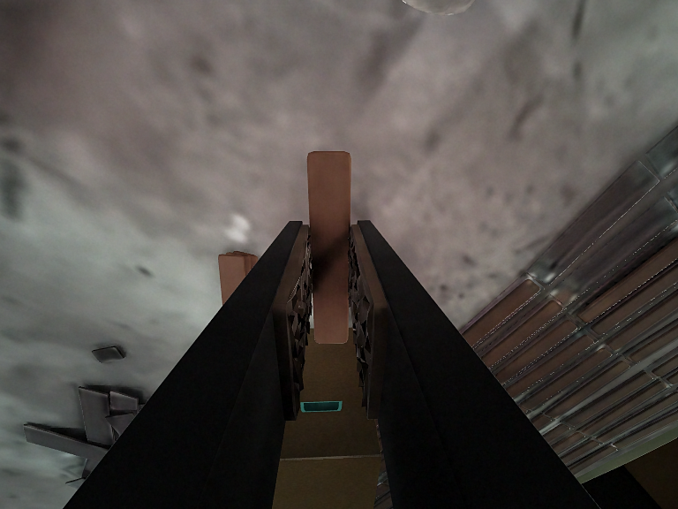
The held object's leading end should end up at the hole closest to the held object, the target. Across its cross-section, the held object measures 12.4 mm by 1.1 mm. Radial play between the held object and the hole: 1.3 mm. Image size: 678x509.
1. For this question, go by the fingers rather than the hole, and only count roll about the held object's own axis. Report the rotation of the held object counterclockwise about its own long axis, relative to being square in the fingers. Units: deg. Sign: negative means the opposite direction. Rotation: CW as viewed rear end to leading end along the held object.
-1

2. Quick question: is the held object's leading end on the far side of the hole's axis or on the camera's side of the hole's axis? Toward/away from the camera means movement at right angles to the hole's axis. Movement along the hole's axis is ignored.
far side

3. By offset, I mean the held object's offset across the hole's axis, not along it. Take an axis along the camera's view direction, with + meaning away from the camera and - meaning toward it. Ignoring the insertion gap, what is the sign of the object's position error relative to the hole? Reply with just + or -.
+

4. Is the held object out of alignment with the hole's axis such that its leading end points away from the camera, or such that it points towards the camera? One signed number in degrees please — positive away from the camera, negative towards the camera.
-4

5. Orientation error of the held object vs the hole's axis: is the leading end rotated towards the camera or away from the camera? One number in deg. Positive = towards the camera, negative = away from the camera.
+4

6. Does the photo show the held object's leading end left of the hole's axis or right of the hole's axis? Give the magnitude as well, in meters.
0.0039 m right
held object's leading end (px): (331,343)
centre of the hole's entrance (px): (321,406)
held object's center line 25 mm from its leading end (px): (330,282)
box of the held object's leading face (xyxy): [314, 342, 347, 344]
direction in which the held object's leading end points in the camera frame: [0.00, 0.93, 0.37]
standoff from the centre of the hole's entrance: 0.0332 m
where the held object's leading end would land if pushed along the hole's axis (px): (330,403)
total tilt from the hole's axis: 4°
